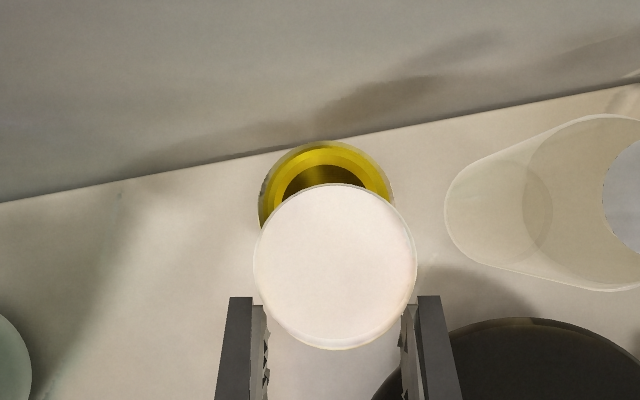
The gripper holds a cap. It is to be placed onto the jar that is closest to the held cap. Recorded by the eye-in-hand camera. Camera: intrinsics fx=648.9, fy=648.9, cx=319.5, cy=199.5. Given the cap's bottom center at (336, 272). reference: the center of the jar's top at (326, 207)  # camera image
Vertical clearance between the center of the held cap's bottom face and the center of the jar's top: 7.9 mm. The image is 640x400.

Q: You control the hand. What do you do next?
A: Swing the cap's back end 3° right and 14° down in the image, pivoting on its bottom. Move the cap 2 mm left and 14 mm up in the image. Then slide it straight on.

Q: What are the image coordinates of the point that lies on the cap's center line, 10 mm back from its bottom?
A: (335, 263)

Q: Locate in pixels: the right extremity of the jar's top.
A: (386, 207)

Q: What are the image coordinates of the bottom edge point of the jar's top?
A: (326, 266)

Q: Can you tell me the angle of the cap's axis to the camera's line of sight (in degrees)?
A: 10

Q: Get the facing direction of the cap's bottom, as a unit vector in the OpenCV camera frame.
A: [0.05, 0.27, 0.96]

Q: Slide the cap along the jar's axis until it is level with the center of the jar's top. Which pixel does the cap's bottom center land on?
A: (335, 269)

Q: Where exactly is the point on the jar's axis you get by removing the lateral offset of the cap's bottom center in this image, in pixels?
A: (326, 206)
